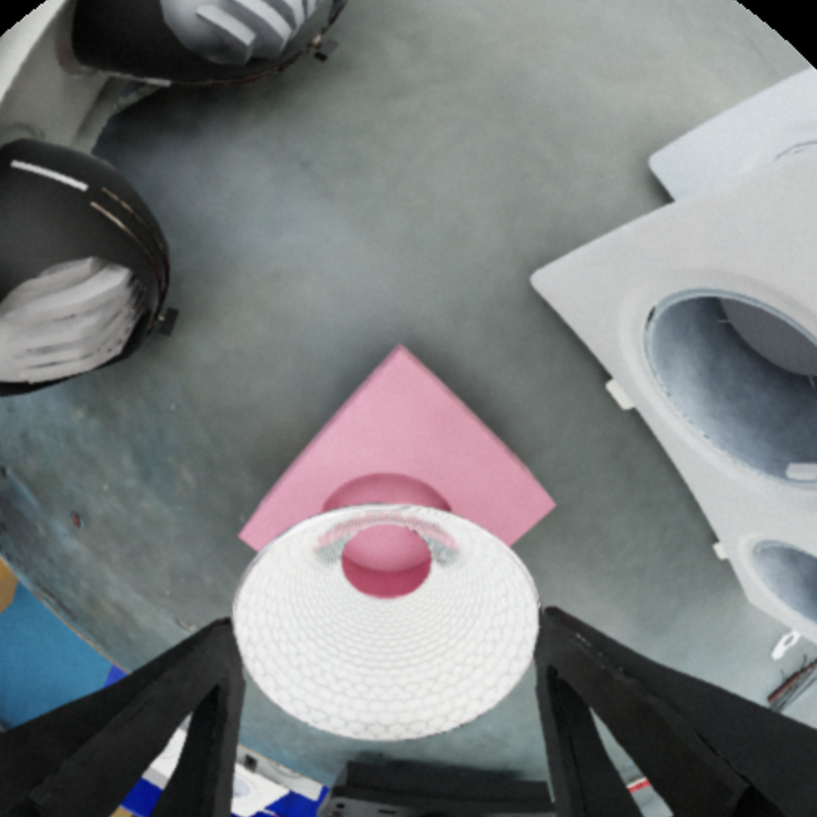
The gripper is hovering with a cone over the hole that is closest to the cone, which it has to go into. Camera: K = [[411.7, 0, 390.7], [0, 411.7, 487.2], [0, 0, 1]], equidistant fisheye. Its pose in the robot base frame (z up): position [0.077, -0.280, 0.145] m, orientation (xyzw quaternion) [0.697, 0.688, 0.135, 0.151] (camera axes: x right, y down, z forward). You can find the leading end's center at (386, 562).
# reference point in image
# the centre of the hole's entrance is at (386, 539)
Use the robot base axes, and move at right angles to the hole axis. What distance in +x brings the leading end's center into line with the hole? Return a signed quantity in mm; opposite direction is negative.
6.6
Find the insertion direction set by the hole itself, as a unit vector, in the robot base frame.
[0.00, 0.00, -1.00]
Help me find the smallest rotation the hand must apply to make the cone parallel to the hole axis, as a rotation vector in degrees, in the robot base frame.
[2, 4, 0]
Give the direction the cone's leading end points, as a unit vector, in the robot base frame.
[0.06, -0.03, -1.00]
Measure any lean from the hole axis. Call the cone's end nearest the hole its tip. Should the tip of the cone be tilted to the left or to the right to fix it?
The tip should be tilted to the right.
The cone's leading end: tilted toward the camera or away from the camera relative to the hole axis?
Away
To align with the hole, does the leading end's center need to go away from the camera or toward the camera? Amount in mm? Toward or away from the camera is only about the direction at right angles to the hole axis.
Away, 6.7 mm
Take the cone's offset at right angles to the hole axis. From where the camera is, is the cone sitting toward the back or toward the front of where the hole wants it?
front
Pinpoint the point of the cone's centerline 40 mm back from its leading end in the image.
(386, 649)
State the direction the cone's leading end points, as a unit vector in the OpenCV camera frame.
[-0.01, -0.34, 0.94]
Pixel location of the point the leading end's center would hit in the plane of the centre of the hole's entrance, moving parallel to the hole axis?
(388, 524)
